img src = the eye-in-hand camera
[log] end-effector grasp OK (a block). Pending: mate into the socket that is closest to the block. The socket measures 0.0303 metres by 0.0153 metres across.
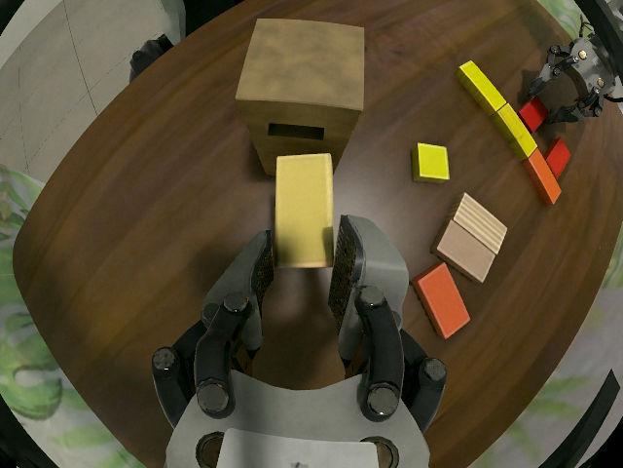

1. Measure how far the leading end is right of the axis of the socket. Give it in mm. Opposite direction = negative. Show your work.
Leading end at (305,159), socket at (295,131)
Gap along the axis ≈ 8.8 mm
Pushed straight in, it lands at (306,145)
Its miss has a component of 13.1 px right
Scale that way ≈ 1.85 px/mm
Offset = 13.1 / 1.85 = 7.1 mm
So: 7.1
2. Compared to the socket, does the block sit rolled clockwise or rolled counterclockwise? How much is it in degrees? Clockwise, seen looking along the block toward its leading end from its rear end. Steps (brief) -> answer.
Across its leading end, its midline runs from (279,160) to (331,157)
Matched to the socket, that would run from (278,159) to (331,159)
So it's rolled about 10° counterclockwise
So: counterclockwise, 10 degrees
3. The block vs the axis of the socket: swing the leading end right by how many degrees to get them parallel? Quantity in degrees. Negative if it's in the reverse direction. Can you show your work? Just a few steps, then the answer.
Leading end at (305,159)
50 mm back along its center line: (305,249)
If it were straight, that would be at (296,248)
The difference has a component of 9.0 px right
At about 1.89 px/mm, that's 9.0 / 1.89 = 4.8 mm
Its rear end leans asin(4.8 / 50) = 6° that way, so its leading end points left
So: 6
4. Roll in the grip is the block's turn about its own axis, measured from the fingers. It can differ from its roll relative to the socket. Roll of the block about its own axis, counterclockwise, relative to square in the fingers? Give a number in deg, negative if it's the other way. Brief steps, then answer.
Across its leading end, its midline runs from (279,160) to (331,157)
Square in the fingers, that would run from (278,159) to (331,159)
So it's rolled about 9° counterclockwise
So: 9
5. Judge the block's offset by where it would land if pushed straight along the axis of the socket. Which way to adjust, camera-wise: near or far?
Near.
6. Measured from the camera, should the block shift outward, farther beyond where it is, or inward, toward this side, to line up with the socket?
Inward
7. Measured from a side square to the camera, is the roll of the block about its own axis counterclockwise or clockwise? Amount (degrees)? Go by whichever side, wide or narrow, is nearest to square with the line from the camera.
counterclockwise, 9 degrees
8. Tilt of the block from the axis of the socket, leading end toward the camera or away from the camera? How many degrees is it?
away, 4 degrees
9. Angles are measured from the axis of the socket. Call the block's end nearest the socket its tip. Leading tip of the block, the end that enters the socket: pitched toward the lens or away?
Away
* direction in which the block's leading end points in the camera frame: [-0.01, -0.99, 0.13]
